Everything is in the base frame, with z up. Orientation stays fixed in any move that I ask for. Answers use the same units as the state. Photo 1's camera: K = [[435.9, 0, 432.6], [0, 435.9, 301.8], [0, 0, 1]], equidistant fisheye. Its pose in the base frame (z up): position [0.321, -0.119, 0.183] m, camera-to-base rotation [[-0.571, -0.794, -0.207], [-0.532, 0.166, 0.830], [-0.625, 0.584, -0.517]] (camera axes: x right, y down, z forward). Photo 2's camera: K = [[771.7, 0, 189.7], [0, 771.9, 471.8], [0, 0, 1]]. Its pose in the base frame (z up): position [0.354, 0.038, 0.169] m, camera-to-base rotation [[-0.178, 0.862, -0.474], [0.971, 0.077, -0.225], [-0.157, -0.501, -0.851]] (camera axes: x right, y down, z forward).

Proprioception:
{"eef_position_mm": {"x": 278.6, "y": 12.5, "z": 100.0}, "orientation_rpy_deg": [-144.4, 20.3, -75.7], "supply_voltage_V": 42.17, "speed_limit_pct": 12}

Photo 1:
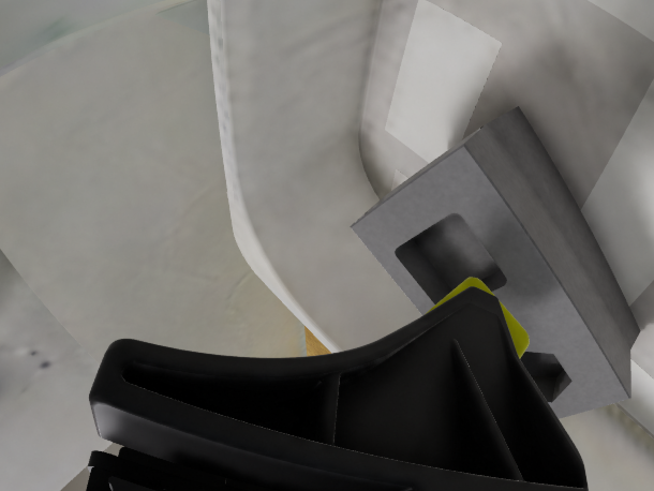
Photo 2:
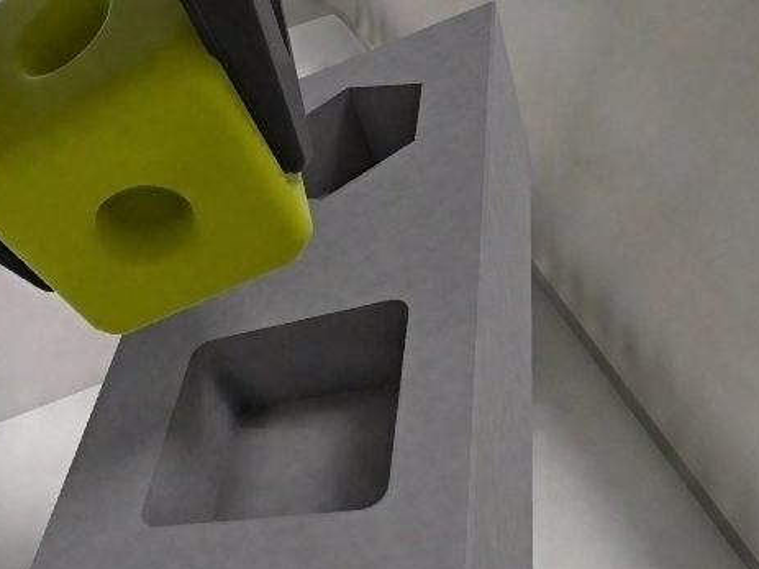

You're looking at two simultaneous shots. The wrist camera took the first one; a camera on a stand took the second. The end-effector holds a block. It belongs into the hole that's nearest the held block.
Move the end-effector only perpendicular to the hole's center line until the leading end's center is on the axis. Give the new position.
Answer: {"x": 299.0, "y": 17.9, "z": 104.3}
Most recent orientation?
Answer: [-144.4, 20.3, -75.7]
